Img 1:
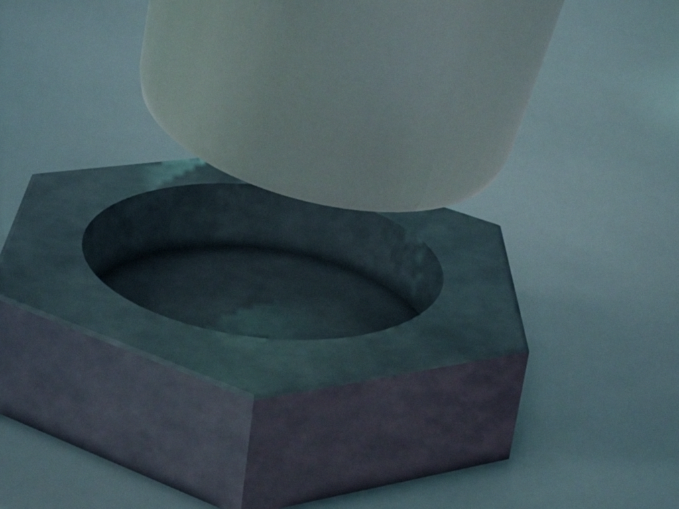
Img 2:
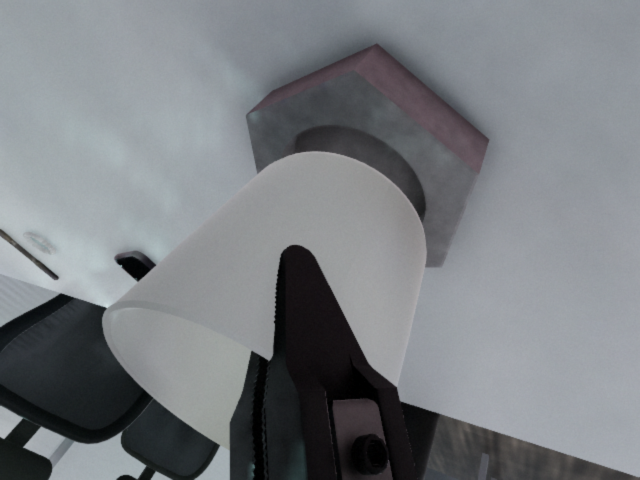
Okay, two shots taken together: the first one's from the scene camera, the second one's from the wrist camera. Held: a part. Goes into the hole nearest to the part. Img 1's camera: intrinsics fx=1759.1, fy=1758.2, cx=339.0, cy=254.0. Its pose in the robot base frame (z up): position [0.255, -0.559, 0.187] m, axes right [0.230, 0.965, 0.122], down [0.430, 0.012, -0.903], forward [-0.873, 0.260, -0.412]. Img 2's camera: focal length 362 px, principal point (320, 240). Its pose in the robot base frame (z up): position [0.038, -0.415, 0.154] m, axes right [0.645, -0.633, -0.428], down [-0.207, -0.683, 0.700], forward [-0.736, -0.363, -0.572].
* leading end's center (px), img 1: (323, 118)
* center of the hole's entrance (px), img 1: (264, 254)
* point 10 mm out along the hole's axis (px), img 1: (269, 212)
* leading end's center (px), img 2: (333, 233)
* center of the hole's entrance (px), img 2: (347, 195)
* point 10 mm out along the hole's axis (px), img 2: (339, 208)
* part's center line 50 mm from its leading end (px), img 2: (276, 329)
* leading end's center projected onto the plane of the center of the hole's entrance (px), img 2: (366, 177)
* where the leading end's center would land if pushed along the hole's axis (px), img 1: (301, 289)
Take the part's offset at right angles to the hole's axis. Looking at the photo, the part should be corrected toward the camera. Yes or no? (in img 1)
No
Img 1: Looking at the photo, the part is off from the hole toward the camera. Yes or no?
Yes
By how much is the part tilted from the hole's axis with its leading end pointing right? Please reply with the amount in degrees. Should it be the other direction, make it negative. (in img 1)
-6
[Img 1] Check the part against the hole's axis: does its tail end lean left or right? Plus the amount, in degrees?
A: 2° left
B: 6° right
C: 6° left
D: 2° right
B
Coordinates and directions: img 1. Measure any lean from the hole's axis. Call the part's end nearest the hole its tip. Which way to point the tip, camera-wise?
Toward the camera.
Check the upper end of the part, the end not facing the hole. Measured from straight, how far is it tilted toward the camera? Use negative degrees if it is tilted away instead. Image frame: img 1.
6°
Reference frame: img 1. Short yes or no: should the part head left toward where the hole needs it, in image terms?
Yes
